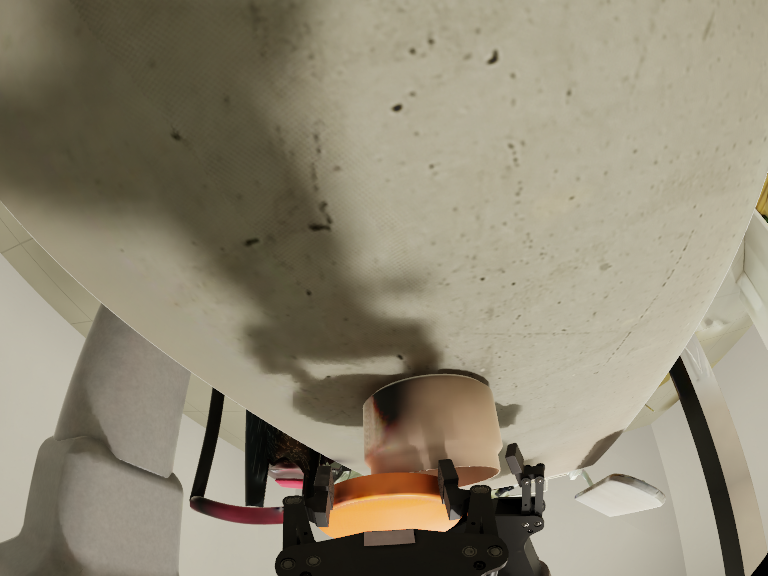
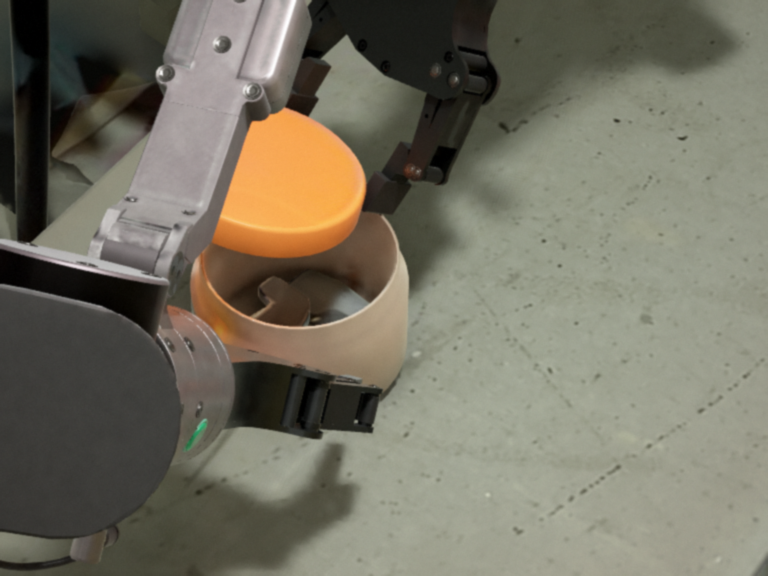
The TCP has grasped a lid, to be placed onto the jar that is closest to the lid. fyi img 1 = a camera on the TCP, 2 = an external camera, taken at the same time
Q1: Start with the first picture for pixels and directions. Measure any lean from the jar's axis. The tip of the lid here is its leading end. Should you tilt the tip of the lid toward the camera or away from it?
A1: toward
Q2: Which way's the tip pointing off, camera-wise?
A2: Away from the camera.
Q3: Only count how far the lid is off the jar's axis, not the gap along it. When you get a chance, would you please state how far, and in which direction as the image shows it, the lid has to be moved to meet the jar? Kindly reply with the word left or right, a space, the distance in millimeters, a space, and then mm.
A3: right 31.1 mm
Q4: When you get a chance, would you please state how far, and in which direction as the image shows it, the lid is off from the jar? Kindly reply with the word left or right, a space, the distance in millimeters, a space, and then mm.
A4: left 31.1 mm
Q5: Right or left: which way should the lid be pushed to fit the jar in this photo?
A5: It should be pushed to the right.
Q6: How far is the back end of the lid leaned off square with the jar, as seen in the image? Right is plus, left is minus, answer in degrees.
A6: 2.1°
